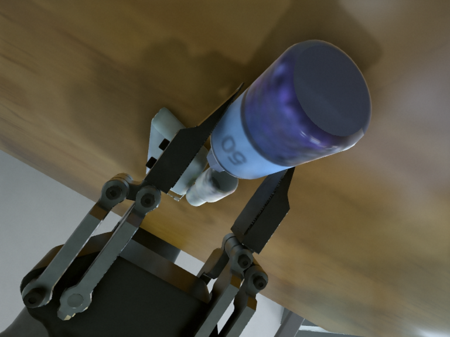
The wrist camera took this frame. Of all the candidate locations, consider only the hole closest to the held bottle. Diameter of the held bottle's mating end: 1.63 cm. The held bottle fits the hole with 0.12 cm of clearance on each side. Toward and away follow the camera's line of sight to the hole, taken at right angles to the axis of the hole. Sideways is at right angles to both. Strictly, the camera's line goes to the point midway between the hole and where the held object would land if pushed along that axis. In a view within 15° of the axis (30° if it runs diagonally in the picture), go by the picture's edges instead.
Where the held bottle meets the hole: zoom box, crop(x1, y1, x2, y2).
crop(170, 70, 310, 210)
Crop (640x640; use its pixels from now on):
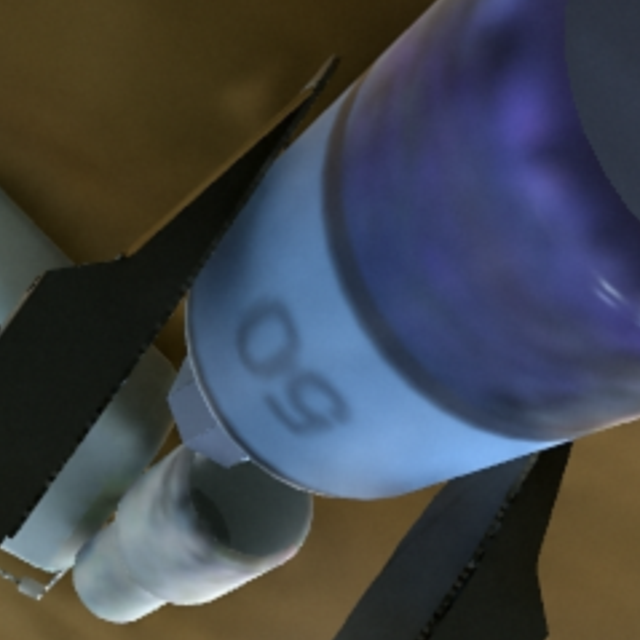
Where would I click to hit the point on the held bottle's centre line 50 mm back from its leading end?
(407, 295)
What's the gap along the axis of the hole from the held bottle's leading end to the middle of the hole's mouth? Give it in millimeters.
4.9 mm
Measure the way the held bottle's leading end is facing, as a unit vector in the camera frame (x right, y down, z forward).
[-0.39, 0.19, 0.90]
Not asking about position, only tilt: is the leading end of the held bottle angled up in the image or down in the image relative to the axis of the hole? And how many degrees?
Up, 3.6 degrees
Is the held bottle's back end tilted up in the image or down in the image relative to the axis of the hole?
Down
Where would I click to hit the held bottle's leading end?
(227, 405)
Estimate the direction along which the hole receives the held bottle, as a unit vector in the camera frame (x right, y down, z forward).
[-0.48, 0.33, 0.81]
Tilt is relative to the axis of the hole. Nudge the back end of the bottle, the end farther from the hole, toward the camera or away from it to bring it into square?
Away from it
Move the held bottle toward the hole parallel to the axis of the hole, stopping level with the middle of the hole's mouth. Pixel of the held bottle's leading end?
(211, 417)
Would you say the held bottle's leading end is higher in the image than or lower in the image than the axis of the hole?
Higher
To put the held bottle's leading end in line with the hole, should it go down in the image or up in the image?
Down
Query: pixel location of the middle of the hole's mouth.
(249, 491)
